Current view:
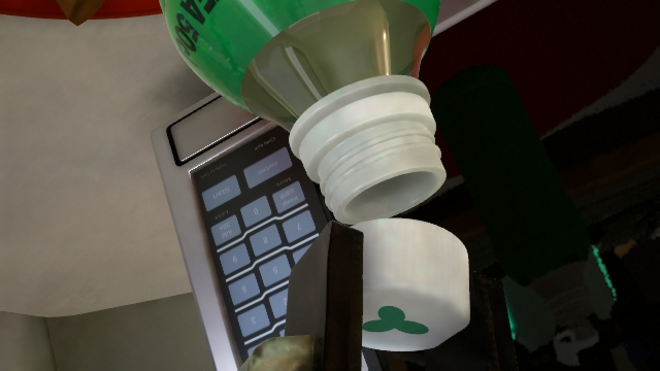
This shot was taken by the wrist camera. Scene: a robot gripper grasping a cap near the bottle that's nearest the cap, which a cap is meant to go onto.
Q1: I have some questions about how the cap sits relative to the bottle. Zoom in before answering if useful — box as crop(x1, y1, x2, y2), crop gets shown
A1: crop(220, 90, 490, 360)
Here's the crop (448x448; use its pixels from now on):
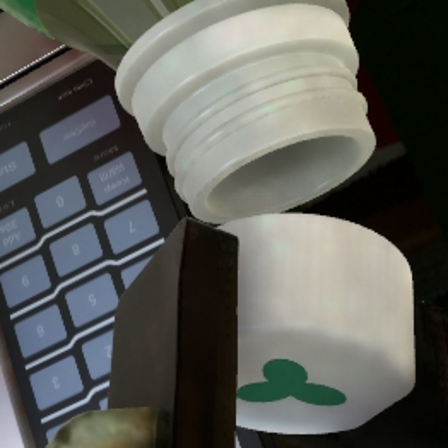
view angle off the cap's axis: 59°

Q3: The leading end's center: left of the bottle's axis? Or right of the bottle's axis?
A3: left

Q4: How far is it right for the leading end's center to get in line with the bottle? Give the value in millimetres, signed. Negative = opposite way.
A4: 3
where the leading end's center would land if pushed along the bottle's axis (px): (268, 209)

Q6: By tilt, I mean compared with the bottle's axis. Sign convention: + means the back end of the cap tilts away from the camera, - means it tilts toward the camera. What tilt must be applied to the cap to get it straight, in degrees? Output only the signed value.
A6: +18
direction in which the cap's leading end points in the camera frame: [0.08, -0.80, 0.59]

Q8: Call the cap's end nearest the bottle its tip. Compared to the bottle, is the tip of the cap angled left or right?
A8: Right.

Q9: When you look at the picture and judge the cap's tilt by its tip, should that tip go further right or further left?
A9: The tip should go further left.
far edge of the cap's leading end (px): (305, 330)
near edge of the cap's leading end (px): (280, 208)
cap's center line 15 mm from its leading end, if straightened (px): (337, 381)
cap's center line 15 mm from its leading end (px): (291, 378)
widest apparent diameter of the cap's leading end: 233 px
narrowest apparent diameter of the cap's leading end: 120 px
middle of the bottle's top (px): (284, 179)
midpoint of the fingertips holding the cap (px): (294, 309)

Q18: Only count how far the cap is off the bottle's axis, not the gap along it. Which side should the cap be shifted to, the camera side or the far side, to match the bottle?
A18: The camera side, 9 mm.
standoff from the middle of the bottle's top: 10 mm
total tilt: 27°
